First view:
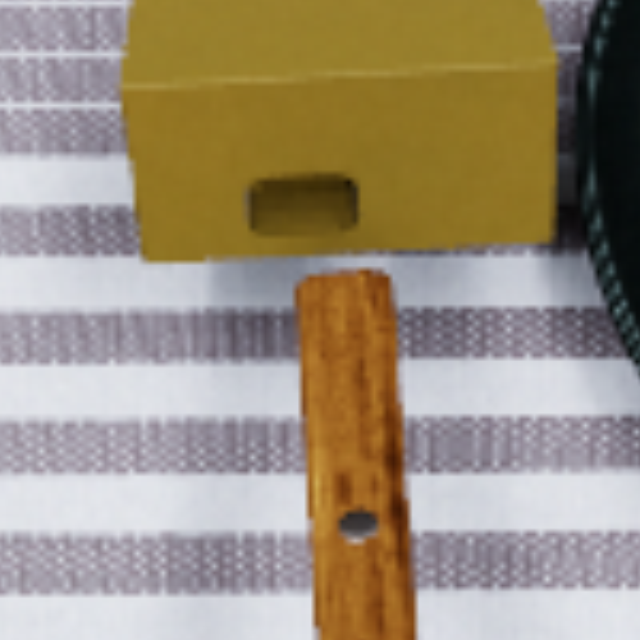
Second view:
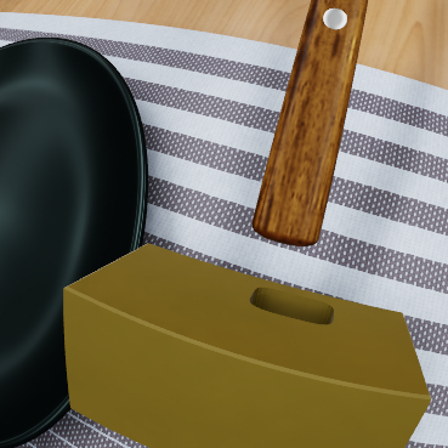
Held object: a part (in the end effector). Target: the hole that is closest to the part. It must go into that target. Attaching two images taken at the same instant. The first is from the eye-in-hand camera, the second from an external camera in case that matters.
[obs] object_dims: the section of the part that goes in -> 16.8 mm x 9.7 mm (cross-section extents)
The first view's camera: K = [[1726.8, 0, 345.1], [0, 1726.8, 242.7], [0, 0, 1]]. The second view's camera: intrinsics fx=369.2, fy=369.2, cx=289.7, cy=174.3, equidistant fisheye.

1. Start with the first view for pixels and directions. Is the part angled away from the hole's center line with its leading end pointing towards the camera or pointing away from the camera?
towards
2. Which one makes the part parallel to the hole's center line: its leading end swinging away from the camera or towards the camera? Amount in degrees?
7 degrees away
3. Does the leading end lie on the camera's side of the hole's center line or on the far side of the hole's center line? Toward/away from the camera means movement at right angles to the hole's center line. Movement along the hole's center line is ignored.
far side
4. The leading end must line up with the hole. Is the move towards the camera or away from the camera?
towards
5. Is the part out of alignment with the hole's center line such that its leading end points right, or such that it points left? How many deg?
1 degree left
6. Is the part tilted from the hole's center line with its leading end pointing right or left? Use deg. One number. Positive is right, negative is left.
-1
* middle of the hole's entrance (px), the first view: [302, 206]
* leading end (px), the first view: [343, 283]
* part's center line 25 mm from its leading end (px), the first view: [351, 389]
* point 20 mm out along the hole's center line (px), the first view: [303, 273]
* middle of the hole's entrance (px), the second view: [292, 305]
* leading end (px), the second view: [282, 243]
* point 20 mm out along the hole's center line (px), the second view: [313, 225]
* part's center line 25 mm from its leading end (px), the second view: [306, 144]
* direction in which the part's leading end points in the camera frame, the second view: [-0.23, 0.97, 0.00]
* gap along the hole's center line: 11.5 mm
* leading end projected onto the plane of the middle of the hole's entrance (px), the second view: [273, 284]
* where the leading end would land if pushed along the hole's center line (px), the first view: [341, 245]
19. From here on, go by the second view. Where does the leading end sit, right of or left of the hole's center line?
left
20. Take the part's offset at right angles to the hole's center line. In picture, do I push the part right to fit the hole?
Yes
